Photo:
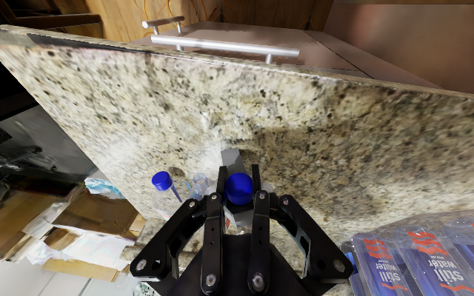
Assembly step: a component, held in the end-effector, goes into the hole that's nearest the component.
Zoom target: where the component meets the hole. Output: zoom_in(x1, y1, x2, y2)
zoom_in(190, 150, 290, 250)
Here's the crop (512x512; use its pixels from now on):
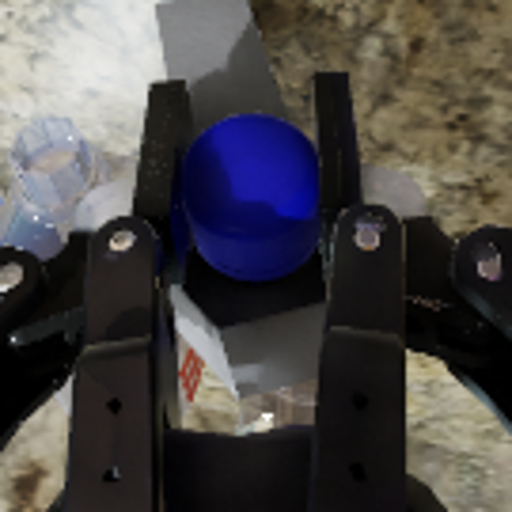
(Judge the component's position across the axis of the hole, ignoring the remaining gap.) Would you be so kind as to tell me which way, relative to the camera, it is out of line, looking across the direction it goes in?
Toward the camera
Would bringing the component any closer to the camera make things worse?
Yes
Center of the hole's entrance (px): (256, 215)
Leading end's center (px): (257, 216)
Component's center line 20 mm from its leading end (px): (248, 166)
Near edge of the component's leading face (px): (269, 280)
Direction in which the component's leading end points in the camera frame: [0.11, 0.71, 0.70]
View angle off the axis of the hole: 31°
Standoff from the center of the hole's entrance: 2 mm
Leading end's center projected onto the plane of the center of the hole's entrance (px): (258, 221)
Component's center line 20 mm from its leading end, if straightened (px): (248, 163)
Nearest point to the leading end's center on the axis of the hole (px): (256, 210)
